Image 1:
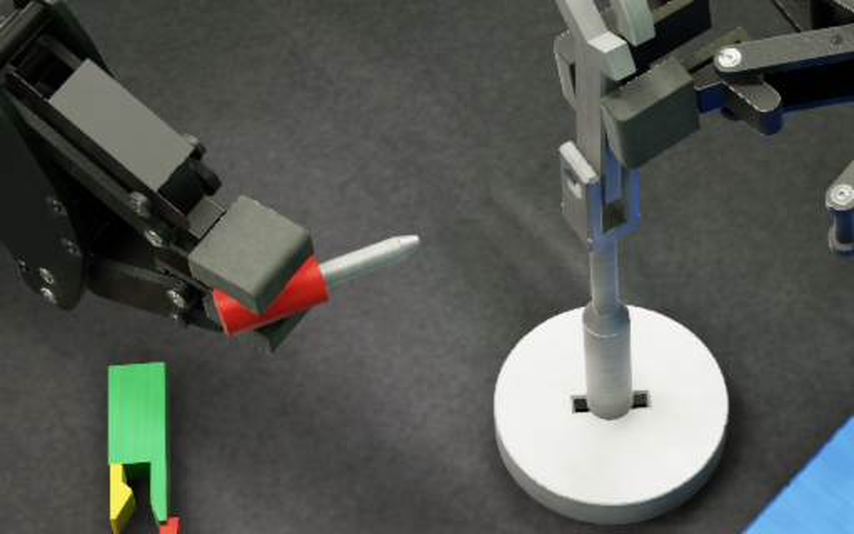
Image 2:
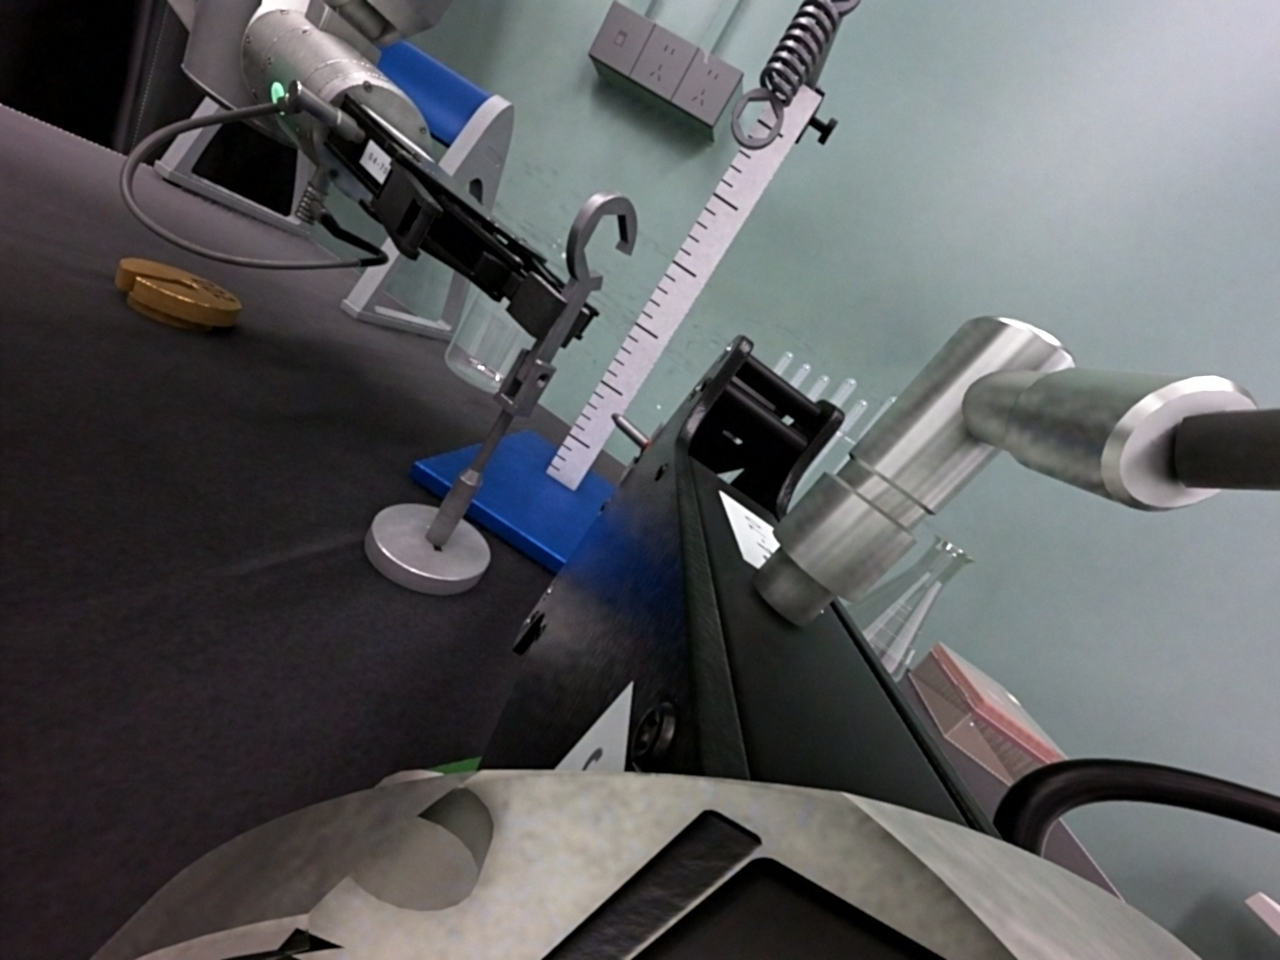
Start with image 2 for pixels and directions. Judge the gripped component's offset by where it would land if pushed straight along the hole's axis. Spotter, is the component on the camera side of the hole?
Yes
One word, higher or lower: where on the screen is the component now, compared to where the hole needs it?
higher
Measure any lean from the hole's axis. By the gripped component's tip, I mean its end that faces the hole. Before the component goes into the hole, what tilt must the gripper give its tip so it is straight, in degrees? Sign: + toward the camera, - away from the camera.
+8.4°
